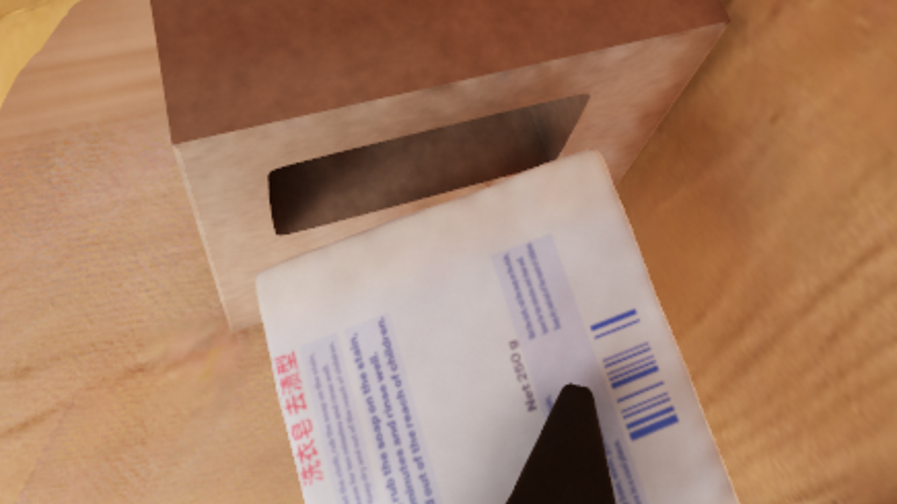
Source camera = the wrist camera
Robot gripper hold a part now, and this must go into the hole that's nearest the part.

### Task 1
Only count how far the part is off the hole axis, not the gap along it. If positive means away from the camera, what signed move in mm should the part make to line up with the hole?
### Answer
+11.9 mm
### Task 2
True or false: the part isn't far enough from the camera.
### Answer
True
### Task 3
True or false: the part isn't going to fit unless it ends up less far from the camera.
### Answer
False
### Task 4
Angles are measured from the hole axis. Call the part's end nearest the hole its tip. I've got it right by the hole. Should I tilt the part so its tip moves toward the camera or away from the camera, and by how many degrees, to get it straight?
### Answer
Tip away from the camera, 8°
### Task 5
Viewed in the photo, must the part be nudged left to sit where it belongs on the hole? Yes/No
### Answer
No
